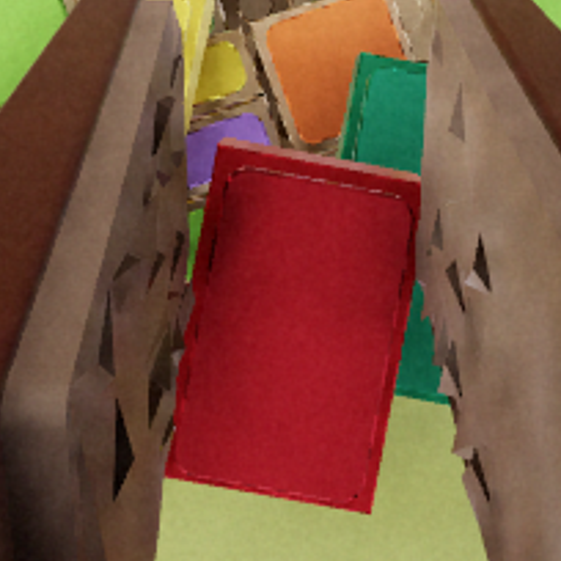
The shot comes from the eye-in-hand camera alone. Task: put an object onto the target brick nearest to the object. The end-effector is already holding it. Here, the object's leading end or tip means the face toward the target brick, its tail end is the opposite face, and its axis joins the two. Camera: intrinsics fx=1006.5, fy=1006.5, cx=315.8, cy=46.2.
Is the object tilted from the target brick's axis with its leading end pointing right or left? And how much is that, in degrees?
1° left
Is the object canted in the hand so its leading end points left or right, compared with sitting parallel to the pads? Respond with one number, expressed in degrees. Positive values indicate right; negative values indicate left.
1
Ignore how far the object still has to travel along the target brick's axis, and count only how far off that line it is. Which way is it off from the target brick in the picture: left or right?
Left
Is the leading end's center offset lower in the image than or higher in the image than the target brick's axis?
Lower
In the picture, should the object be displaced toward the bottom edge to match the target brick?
No
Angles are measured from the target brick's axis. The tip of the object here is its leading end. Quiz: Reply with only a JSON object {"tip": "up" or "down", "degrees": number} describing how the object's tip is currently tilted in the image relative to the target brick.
{"tip": "up", "degrees": 3}
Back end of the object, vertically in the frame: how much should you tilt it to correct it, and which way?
3°, up
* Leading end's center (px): x=292, y=300
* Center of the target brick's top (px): x=413, y=229
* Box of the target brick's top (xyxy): [312, 61, 511, 400]
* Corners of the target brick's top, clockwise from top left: x=370, y=61, x=511, y=89, x=456, y=400, x=312, y=373
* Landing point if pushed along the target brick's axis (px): x=291, y=276
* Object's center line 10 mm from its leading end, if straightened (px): x=292, y=323
